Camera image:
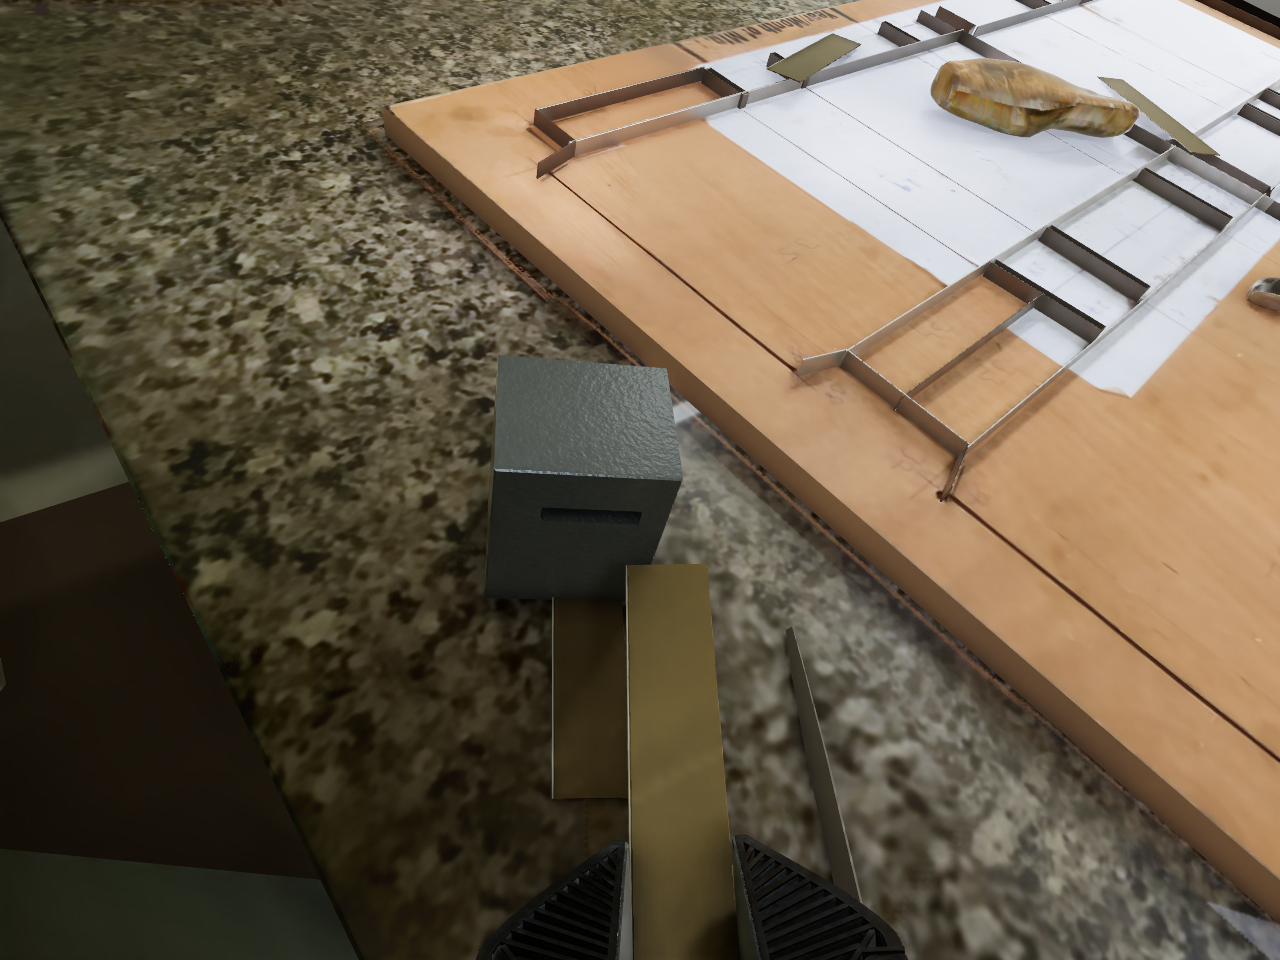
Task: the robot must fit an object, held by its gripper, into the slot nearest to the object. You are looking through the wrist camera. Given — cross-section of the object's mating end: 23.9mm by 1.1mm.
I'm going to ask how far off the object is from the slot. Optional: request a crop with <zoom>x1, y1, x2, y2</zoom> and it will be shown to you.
<zoom>320, 410, 790, 880</zoom>
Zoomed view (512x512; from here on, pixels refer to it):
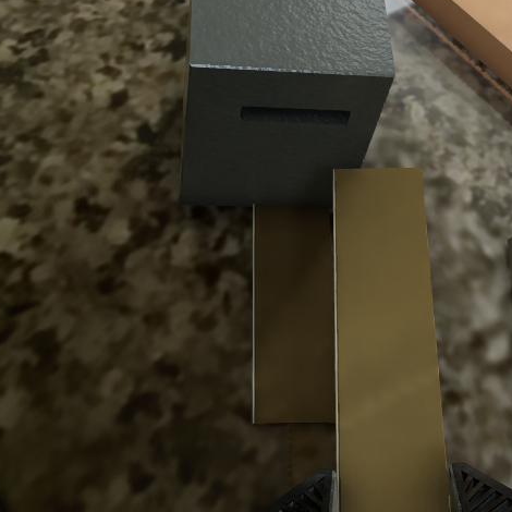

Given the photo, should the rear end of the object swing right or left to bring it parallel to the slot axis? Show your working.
Leading end at [377, 168]
50 mm back along its center line: [386, 353]
If it were straight, that would be at [399, 352]
The difference has a component of 13.5 px left
At about 4.29 px/mm, that's 13.5 / 4.29 = 3.1 mm
Its rear end leans asin(3.1 / 50) = 4° that way, so its leading end points right
Answer: Right

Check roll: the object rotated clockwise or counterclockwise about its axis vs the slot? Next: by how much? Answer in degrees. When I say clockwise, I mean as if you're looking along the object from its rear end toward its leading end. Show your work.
Across its leading end, its midline runs from [333, 169] to [420, 168]
Matched to the slot, that would run from [334, 165] to [419, 172]
So it's rolled about 11° counterclockwise
Answer: Counterclockwise, 11 degrees

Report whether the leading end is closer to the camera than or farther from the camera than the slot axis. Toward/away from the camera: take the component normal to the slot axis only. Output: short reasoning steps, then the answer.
Leading end at [377, 168], slot at [295, 115]
Gap along the axis ≈ 13.1 mm
Pushed straight in, it lands at [372, 128]
Its miss has a component of 19.9 px farther from the camera
Scale that way ≈ 2.1 px/mm
Offset = 19.9 / 2.1 = 9.5 mm
Answer: Farther

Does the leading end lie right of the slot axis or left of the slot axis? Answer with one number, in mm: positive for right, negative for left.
20.5

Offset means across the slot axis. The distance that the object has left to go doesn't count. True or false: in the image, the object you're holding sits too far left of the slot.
False

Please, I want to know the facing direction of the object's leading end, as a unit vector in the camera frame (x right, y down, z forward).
[-0.02, -0.79, 0.61]
